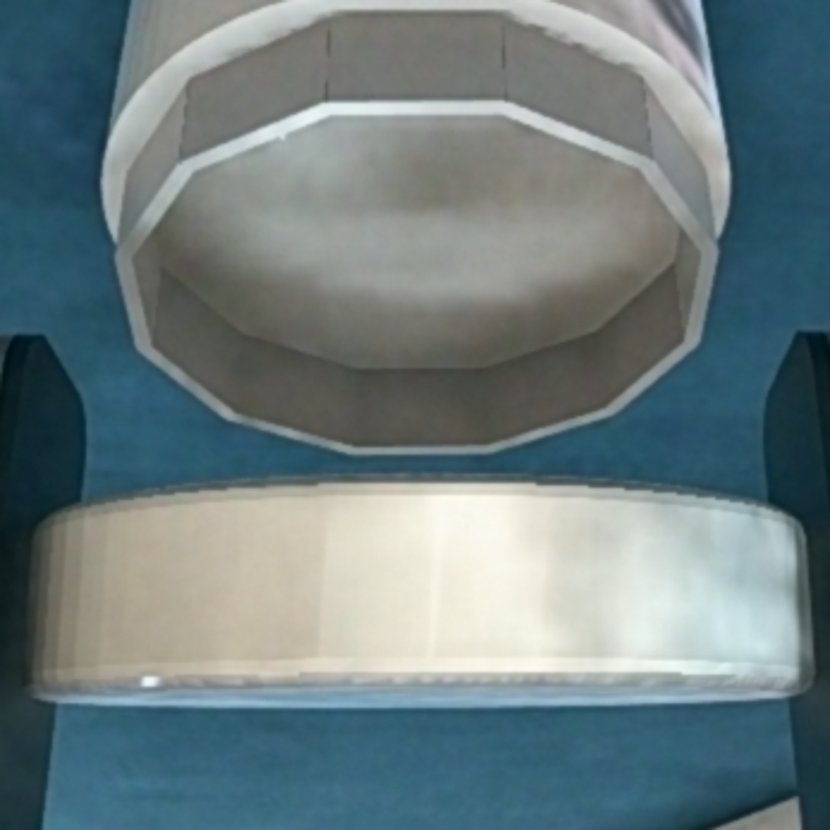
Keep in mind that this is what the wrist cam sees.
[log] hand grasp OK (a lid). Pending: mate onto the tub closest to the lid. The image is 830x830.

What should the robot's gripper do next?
Swing the lid's back end 21° closer to the camera, pivoting on its leading end. Shift the lid 1 mm farther from the camera. Then slide it straight on.

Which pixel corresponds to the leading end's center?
(421, 529)

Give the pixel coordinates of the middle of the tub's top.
(418, 301)

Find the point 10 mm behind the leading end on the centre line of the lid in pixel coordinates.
(421, 663)

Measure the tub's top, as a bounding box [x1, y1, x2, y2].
[113, 99, 713, 455]

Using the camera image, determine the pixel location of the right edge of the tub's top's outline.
(718, 299)

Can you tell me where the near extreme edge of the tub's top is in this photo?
(417, 93)

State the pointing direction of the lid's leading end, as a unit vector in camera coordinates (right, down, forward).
[-0.01, -0.95, 0.32]

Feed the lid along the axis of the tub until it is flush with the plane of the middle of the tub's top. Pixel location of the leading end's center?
(420, 296)
